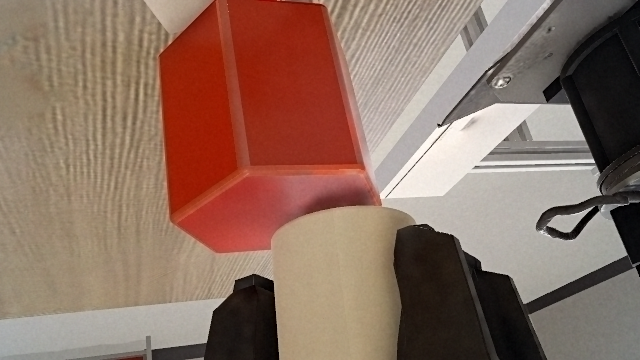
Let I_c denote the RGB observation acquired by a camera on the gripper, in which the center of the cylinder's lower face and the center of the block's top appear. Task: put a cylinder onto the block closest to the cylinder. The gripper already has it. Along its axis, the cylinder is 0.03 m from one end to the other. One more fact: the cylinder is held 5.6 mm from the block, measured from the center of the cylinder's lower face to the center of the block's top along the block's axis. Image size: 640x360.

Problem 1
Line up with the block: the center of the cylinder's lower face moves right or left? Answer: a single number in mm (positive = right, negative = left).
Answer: -11.0

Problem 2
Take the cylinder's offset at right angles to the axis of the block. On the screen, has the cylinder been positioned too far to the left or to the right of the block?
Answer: It has been positioned too far to the right.

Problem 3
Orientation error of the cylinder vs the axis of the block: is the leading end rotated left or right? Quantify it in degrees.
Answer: 4 degrees right

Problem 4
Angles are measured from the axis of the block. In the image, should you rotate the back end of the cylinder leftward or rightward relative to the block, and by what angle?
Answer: Rightward, 4°

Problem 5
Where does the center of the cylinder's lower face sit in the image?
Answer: (343, 233)

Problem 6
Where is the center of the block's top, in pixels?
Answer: (283, 217)

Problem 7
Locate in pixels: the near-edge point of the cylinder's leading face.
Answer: (341, 205)

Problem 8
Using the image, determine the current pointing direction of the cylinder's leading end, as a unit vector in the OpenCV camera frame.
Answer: [-0.11, -0.90, 0.43]

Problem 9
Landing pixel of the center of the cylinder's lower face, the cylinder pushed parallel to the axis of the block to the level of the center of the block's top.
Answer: (337, 207)

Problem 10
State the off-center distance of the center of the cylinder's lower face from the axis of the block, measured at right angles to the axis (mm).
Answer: 11.0
